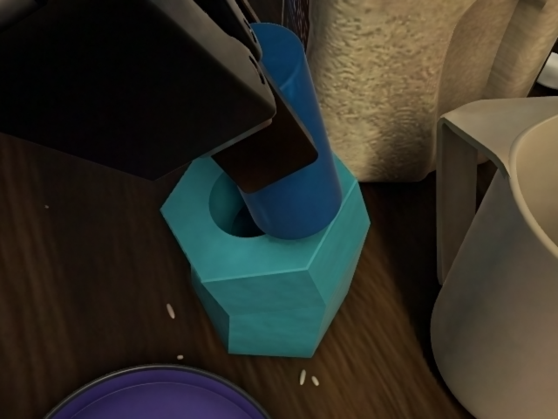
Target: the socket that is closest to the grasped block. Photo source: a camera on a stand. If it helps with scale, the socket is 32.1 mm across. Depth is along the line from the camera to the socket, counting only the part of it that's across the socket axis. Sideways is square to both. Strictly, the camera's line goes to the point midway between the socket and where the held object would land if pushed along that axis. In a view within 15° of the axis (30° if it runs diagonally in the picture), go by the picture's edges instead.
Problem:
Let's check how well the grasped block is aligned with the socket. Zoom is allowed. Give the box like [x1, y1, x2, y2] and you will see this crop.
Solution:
[130, 90, 420, 380]
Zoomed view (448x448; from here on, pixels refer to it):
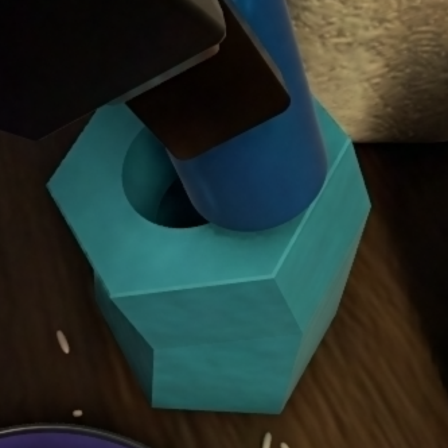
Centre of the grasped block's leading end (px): (257, 172)
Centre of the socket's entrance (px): (192, 161)
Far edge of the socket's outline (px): (167, 110)
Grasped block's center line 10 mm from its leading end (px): (246, 143)
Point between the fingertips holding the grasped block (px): (205, 48)
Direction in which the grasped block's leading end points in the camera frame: [0.24, 0.57, 0.79]
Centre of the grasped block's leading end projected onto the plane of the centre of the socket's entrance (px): (261, 181)

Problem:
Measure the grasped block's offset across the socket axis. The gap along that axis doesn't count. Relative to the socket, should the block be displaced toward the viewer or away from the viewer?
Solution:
Away from the viewer

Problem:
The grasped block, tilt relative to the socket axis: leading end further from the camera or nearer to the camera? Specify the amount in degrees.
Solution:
Nearer, 3°

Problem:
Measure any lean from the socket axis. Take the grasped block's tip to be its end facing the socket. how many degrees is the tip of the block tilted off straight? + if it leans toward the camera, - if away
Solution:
+3°
